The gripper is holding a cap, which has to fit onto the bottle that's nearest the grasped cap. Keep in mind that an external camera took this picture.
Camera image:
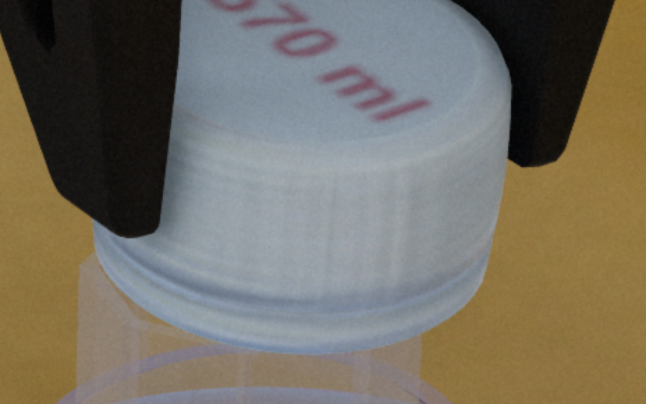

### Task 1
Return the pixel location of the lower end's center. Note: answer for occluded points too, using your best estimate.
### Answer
[289, 249]
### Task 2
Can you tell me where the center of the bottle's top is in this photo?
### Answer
[252, 272]
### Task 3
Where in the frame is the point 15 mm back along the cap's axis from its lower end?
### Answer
[303, 90]
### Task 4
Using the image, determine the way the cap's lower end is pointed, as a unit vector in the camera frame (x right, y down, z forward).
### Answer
[-0.06, 0.85, 0.52]
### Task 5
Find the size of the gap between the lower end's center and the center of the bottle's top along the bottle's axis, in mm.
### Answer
1.9 mm
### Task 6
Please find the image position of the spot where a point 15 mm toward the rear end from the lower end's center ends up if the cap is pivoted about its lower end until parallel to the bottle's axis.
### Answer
[295, 81]
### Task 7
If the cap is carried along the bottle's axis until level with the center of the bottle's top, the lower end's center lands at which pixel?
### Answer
[289, 270]
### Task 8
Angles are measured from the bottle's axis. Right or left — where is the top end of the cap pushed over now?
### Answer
It is pushed over to the right.
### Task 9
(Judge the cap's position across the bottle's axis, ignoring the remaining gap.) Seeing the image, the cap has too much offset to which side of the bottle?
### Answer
The right
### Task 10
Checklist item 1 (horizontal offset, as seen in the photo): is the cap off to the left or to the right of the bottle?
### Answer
Right
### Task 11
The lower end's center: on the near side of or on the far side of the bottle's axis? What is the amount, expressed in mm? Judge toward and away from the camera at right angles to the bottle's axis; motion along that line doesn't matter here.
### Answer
far side, 0.5 mm
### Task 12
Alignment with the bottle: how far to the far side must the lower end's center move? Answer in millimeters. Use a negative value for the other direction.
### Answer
-0.5
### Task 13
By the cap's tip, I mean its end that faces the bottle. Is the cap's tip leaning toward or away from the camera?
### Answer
It's leaning away from the camera.
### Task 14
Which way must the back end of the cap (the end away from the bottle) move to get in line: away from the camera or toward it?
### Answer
Away from the camera
